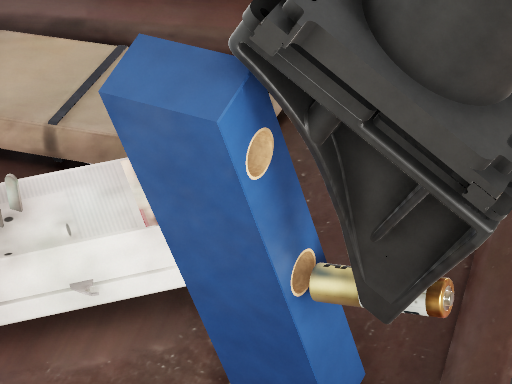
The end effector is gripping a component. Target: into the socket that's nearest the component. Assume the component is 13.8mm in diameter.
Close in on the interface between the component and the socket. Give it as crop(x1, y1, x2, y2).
crop(270, 204, 450, 384)
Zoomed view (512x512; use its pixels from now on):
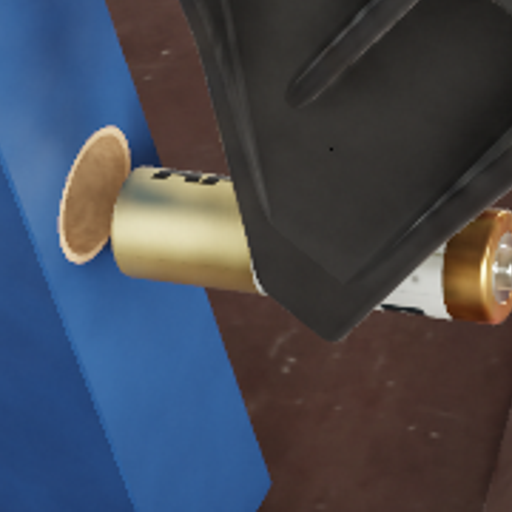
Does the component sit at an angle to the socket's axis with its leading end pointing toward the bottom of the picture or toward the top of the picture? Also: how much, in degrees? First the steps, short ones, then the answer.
Leading end at [133, 221]
30 mm back along its center line: [358, 249]
If it were straight, that would be at [349, 285]
The difference has a component of 37.4 px toward the top of the picture
At about 8.29 px/mm, that's 37.4 / 8.29 = 4.5 mm
Its tail end leans asin(4.5 / 30) = 9° that way, so its leading end points toward the bottom of the picture
=> 9° down
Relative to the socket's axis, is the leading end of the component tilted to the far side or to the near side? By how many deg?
1° to the near side
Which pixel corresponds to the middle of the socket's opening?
[94, 195]
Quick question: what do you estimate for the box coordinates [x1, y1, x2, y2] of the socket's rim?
[63, 134, 125, 255]
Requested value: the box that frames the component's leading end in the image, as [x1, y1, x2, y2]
[109, 165, 156, 277]
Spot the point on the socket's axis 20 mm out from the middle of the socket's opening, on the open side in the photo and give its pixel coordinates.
[236, 237]
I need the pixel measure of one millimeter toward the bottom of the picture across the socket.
8.1
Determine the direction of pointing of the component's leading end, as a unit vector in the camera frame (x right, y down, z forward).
[-0.89, -0.09, 0.44]
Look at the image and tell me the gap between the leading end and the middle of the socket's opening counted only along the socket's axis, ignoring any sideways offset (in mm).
5.8
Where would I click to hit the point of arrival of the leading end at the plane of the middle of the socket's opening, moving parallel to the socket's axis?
[92, 209]
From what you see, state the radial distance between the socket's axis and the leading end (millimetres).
1.9
